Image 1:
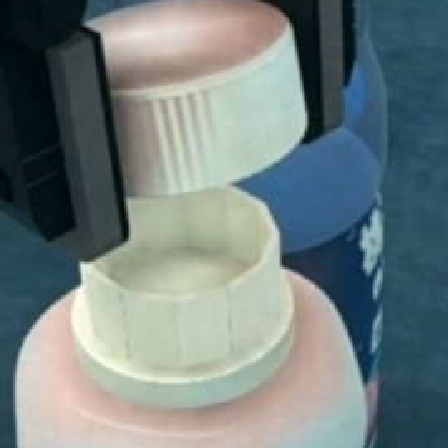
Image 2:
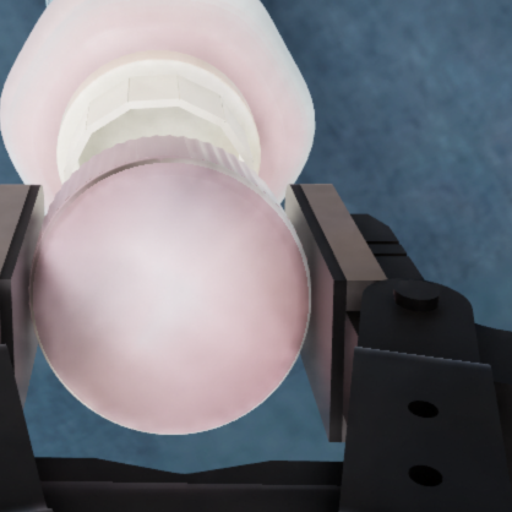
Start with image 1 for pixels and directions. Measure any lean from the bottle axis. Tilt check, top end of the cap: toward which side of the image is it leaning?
Left

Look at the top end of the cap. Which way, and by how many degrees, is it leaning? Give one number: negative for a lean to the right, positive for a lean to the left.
+6°

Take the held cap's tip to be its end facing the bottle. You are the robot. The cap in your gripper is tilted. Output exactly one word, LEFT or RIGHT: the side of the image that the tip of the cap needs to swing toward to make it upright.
LEFT

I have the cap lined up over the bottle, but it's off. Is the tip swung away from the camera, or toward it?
Toward the camera.

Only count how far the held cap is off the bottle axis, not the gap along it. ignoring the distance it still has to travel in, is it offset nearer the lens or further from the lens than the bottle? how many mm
nearer the lens, 2.0 mm

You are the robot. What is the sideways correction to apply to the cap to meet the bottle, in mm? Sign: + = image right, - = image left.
-2.1 mm

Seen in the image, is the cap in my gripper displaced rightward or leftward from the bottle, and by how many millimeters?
Rightward, 2.1 mm
